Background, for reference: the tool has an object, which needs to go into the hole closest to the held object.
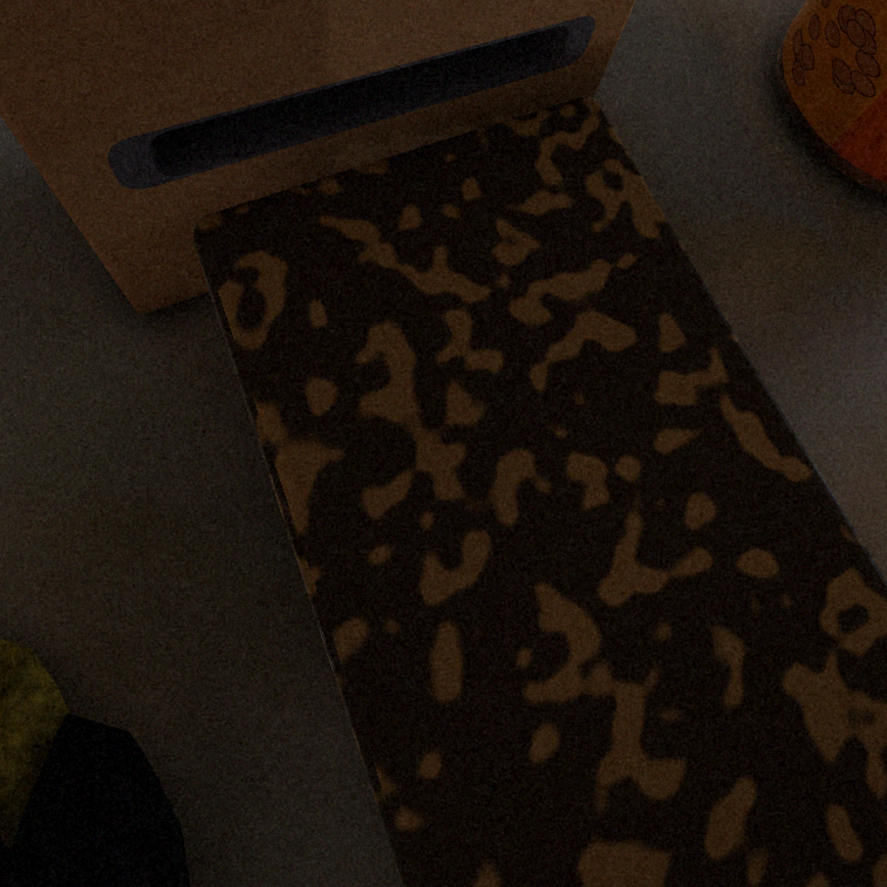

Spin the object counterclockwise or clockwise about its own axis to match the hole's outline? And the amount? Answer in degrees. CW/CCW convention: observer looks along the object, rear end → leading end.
2.1° counterclockwise

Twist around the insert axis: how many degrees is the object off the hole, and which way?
2.1°, clockwise

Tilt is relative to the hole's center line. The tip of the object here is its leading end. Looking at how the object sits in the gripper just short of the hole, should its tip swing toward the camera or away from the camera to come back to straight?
Its tip should swing 4.5° away from the camera.

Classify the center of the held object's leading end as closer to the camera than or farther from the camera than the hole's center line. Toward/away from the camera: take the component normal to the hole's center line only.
Farther

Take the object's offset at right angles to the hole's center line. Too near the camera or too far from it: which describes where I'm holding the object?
Too far from it.

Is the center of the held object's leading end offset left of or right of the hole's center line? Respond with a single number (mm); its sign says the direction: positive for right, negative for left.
0.4

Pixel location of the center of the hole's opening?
(380, 96)

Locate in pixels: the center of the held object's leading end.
(411, 157)

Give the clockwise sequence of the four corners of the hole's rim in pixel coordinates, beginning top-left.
(142, 137), (573, 22), (558, 66), (161, 181)

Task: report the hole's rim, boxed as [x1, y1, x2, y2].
[142, 22, 573, 181]

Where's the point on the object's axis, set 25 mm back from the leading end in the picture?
(467, 278)

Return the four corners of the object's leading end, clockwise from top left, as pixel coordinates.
(190, 212), (592, 88), (576, 115), (198, 238)

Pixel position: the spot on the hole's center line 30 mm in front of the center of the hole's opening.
(444, 233)

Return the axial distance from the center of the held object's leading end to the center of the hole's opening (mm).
11.9

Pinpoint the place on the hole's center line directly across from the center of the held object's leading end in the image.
(404, 148)

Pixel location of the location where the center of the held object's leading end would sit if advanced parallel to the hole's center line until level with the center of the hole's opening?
(387, 106)
